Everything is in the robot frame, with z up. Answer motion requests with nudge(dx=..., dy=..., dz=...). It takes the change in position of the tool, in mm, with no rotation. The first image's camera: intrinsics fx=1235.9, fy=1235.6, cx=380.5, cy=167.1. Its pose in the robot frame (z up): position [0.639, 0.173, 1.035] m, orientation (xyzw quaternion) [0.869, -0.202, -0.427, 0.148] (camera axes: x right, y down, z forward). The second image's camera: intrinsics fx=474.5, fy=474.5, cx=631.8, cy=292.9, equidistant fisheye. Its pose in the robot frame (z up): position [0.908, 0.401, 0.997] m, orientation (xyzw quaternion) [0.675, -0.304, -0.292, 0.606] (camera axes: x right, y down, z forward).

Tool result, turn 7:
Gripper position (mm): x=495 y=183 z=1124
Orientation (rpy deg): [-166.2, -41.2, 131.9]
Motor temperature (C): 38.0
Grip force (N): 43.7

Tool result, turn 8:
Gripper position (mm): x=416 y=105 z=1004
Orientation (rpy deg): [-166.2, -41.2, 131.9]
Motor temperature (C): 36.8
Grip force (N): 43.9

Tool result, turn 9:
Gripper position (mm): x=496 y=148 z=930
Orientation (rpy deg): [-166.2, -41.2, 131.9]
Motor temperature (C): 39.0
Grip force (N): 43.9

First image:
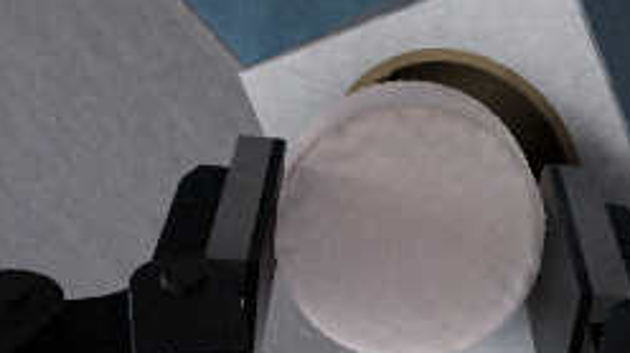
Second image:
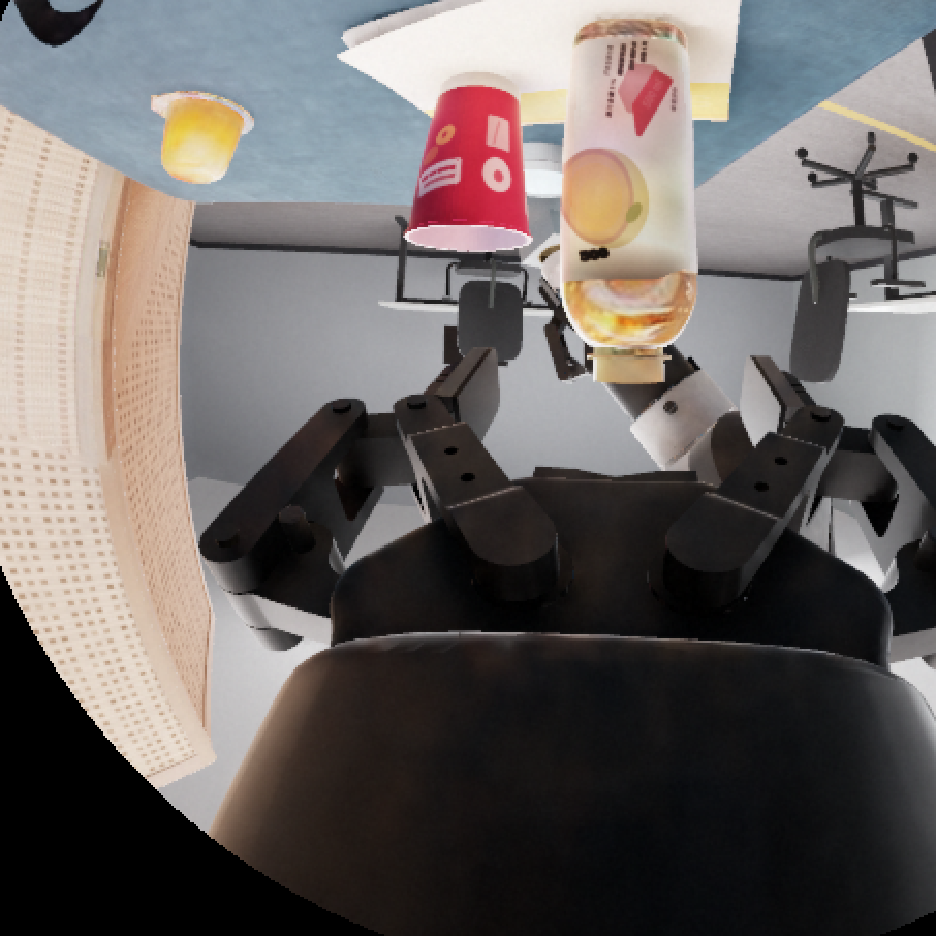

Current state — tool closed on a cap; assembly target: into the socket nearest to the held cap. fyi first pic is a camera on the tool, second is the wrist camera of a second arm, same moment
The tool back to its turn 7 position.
nudge(dx=-1, dy=35, dz=194)
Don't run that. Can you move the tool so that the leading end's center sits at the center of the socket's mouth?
nudge(dx=-1, dy=-1, dz=-10)
